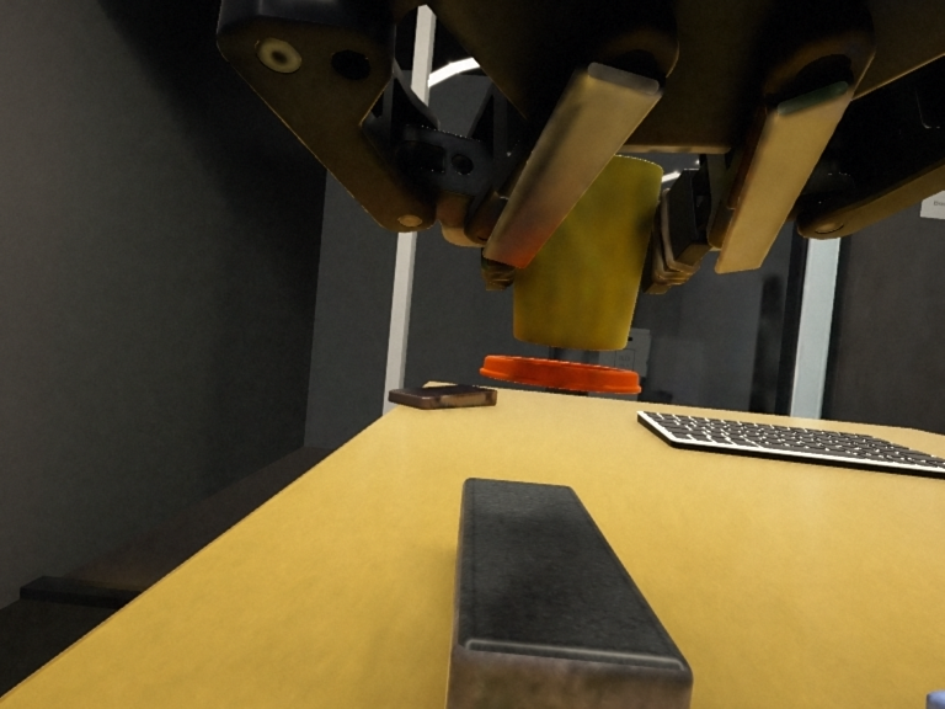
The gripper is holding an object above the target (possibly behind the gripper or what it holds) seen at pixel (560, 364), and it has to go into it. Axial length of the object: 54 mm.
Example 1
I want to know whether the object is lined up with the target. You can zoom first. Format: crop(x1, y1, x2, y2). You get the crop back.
crop(390, 130, 670, 410)
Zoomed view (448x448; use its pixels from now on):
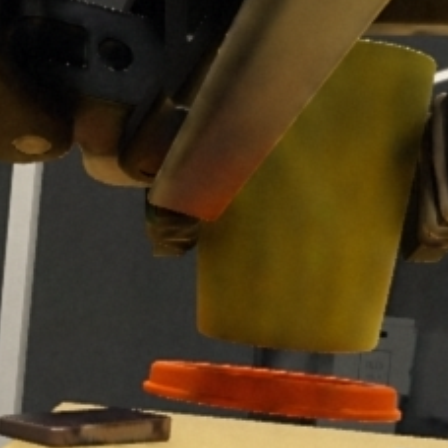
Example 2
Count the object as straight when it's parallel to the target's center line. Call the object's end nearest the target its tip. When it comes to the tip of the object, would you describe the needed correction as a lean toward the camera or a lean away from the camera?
Toward
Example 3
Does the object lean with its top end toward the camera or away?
toward
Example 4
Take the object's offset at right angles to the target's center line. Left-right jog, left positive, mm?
1.9 mm
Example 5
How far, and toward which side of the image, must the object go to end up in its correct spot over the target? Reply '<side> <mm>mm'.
left 1.9mm
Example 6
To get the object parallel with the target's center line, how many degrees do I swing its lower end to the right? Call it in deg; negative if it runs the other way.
0.3
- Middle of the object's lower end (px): [284, 339]
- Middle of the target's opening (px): [271, 374]
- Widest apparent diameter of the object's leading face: 181 px
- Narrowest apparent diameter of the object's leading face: 20 px
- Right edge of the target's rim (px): [371, 385]
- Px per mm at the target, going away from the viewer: 0.2
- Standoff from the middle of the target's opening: 7.5 mm
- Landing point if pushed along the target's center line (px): [281, 375]
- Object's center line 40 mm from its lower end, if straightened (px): [304, 142]
